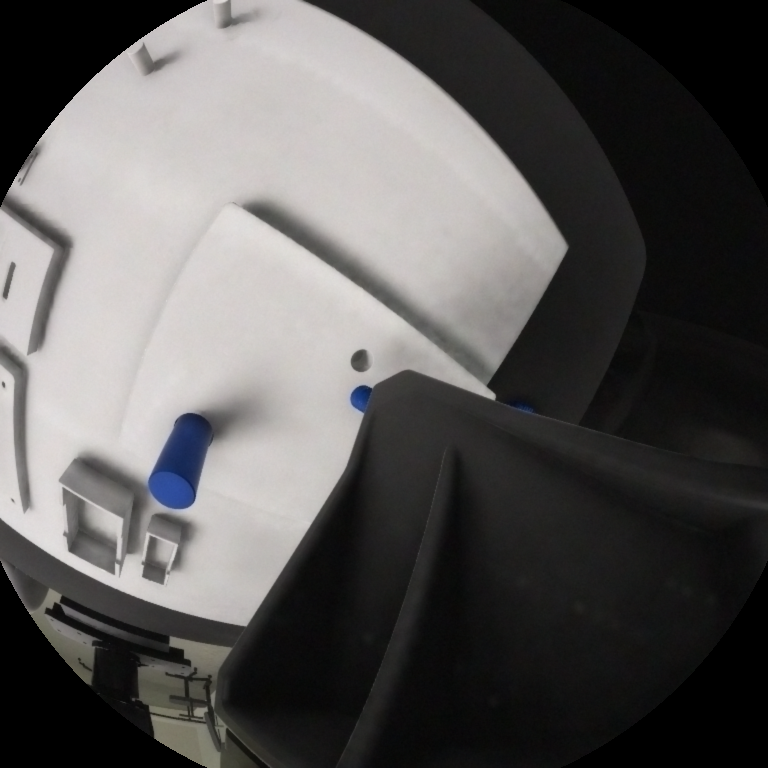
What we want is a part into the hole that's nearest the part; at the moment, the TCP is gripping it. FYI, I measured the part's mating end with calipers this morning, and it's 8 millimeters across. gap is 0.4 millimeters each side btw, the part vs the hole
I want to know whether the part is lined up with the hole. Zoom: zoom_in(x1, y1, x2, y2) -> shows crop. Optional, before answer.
zoom_in(280, 320, 380, 420)
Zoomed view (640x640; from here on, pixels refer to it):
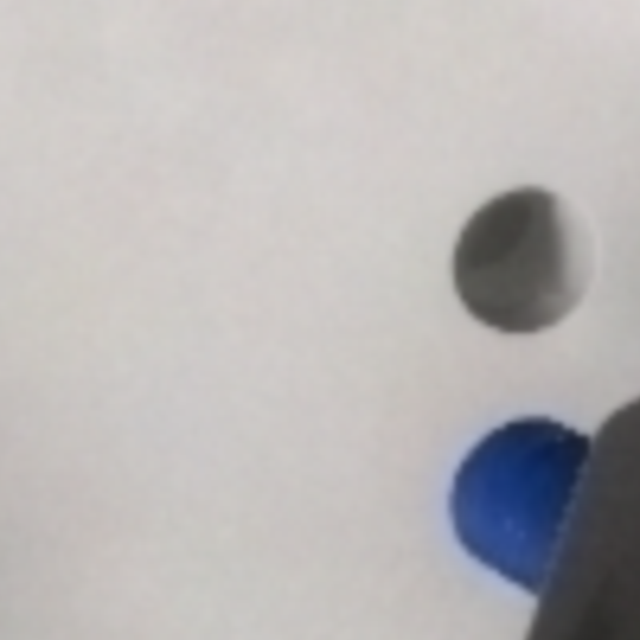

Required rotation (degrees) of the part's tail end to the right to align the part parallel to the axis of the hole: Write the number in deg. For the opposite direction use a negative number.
-13

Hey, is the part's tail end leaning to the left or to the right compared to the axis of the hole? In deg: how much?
13° right

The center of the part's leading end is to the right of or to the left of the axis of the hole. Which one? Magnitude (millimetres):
6.8 mm left

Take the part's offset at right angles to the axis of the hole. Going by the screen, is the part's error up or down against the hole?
The error is down on the screen.

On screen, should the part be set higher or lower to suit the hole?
higher

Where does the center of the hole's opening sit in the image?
(527, 261)

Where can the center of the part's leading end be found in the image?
(517, 491)

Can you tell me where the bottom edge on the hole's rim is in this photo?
(529, 332)

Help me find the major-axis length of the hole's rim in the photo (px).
150

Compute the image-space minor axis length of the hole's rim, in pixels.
134

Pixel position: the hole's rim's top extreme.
(525, 189)

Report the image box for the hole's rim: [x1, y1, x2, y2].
[455, 189, 598, 332]

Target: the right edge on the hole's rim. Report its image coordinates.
(598, 253)

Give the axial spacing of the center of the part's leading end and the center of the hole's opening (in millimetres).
20.5

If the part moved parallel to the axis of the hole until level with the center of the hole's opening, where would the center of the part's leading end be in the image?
(421, 359)
